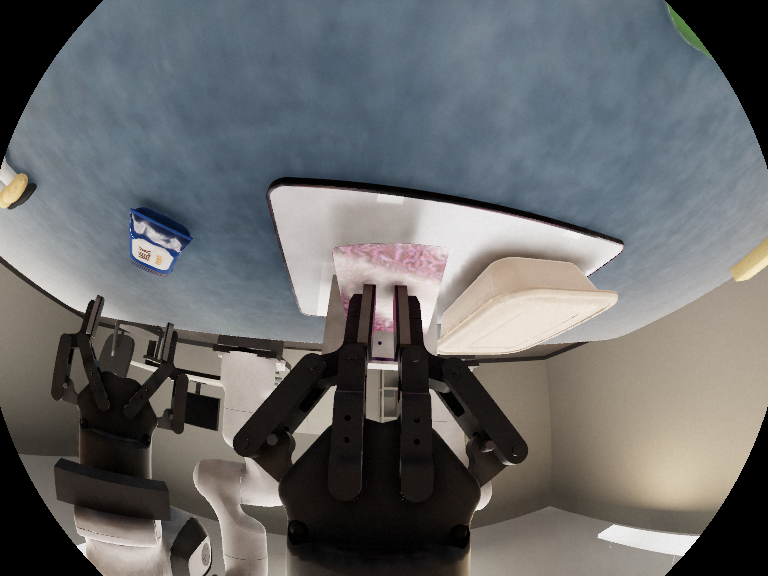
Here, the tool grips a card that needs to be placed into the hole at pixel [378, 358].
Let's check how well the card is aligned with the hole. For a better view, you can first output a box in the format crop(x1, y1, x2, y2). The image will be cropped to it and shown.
crop(280, 200, 460, 380)
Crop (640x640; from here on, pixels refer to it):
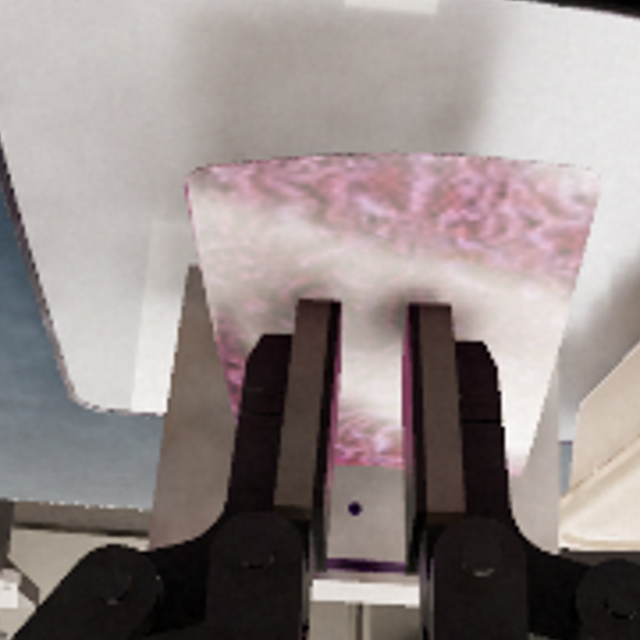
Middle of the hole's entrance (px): [351, 565]
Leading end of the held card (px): [382, 468]
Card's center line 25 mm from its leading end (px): [385, 405]
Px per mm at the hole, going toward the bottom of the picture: 4.4
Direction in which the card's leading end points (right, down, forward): [-0.01, 0.60, 0.80]
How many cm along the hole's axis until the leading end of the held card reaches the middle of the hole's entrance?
Can't tell exactly when looking along the axis: roughly 0.7 to 3 cm. A look from the side would settle it.
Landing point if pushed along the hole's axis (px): [381, 494]
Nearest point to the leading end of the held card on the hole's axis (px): [348, 545]
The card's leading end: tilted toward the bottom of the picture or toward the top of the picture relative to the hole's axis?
Down
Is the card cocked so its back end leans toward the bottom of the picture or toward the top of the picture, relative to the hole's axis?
Up
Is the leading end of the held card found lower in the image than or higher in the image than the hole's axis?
Higher
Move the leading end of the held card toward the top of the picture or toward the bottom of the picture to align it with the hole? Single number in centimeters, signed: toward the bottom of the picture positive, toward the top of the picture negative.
+1.6
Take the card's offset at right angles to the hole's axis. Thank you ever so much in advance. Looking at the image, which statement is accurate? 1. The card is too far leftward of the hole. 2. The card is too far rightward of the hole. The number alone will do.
2
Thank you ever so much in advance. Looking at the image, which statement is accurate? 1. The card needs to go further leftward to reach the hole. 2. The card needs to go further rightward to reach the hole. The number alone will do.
1
